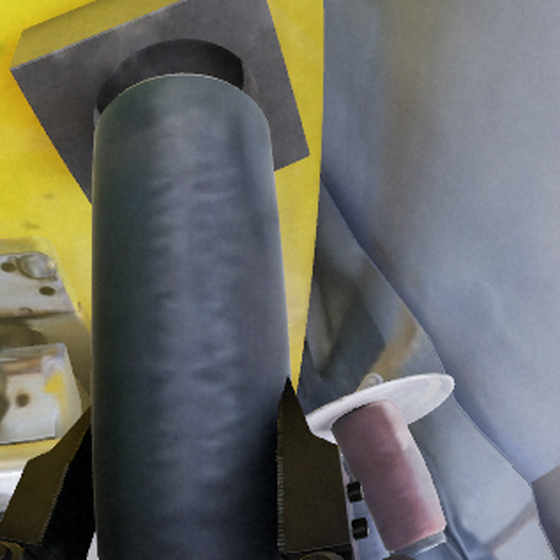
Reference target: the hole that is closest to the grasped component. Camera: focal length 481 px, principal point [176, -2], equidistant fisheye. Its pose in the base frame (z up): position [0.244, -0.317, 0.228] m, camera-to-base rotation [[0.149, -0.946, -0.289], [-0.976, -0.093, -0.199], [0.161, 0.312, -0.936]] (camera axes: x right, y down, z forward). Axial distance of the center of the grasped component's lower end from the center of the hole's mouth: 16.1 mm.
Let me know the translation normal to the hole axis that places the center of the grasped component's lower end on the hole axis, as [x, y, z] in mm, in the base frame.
[0.4, -1.4, 0.0]
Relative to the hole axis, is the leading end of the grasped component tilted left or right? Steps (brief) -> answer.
Leading end at [182, 137]
50 mm back along its center line: [185, 234]
If it were straight, that would be at [207, 217]
The difference has a component of 26.3 px left
At about 2.89 px/mm, that's 26.3 / 2.89 = 9.1 mm
Its tail end leans asin(9.1 / 50) = 10° that way, so its leading end points right
So: right
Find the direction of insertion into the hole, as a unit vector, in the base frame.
[0.00, 0.00, -1.00]
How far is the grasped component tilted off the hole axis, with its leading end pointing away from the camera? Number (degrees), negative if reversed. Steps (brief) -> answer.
Leading end at [182, 137]
50 mm back along its center line: [185, 234]
If it were straight, that would be at [207, 217]
The difference has a component of 11.9 px away from the camera
At about 1.92 px/mm, that's 11.9 / 1.92 = 6.2 mm
Its tail end leans asin(6.2 / 50) = 7° that way, so its leading end points toward the camera
So: -7
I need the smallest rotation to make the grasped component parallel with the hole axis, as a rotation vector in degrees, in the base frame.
[7, 11, 0]
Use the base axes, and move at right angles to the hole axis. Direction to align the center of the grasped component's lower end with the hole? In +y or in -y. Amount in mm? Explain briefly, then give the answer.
Move right ≈ 1.4 mm, along [0.39, -0.92, 0.00]
Move away from the camera ≈ 0.2 mm, along [-0.92, -0.39, 0.00]
y: 1.4 × -0.92 + 0.2 × -0.39 = -1.4 mm
So: -y, 1.4 mm
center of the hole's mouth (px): [179, 117]
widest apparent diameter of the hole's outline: 168 px
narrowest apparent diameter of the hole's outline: 140 px
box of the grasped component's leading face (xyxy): [99, 71, 263, 189]
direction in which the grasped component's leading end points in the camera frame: [-0.01, -0.47, 0.88]
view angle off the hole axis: 34°
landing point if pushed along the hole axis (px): [176, 117]
